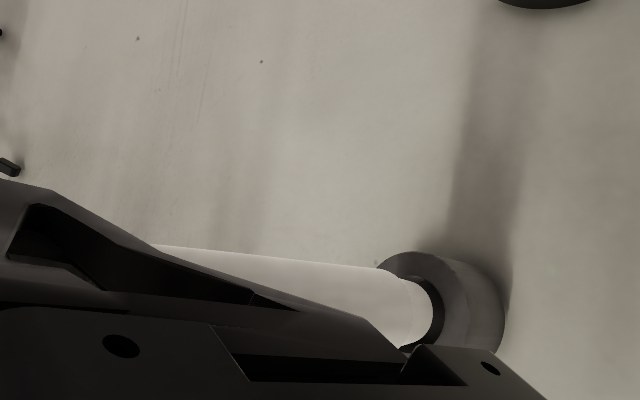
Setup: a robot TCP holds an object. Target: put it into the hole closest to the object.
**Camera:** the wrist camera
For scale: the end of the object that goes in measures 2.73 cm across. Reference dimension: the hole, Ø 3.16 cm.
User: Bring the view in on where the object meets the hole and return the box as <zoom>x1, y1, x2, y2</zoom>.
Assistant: <zoom>300, 180, 520, 400</zoom>
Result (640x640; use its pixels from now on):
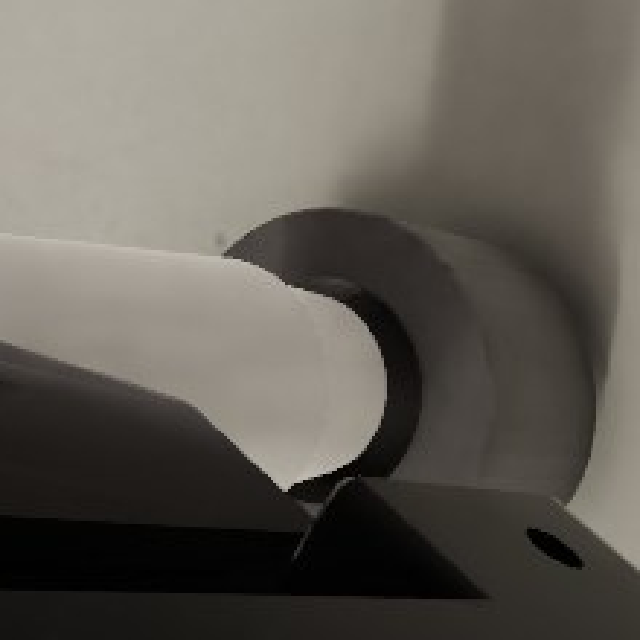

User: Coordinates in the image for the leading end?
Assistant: (308, 383)

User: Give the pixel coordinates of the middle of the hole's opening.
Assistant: (319, 389)

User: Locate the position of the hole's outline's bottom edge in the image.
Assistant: (311, 503)

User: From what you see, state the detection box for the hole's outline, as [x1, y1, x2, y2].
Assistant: [224, 278, 421, 504]

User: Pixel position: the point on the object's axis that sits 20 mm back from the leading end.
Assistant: (230, 384)

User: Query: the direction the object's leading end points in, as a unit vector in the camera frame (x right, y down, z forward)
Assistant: [0.60, 0.13, 0.79]

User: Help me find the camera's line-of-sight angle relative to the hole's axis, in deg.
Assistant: 29 degrees

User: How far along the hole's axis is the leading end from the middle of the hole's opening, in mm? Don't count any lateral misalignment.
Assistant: 13.5 mm

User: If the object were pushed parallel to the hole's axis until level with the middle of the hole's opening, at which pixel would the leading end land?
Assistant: (356, 387)

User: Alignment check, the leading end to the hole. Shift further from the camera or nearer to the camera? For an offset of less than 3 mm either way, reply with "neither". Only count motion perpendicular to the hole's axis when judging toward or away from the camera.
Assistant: further

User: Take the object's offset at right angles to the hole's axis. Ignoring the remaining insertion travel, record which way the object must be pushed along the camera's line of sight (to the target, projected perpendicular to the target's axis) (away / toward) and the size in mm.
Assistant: Away, 5.8 mm

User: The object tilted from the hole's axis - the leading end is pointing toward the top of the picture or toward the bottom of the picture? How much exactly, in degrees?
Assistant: up, 3 degrees

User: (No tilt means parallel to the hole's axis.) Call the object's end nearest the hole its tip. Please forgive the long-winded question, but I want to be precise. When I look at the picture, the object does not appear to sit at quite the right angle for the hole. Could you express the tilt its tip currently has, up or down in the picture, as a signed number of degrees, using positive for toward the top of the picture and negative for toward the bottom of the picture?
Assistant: +3°

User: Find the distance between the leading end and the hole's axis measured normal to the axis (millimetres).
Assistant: 5.9 mm

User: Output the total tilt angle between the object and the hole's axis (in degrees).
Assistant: 3 degrees
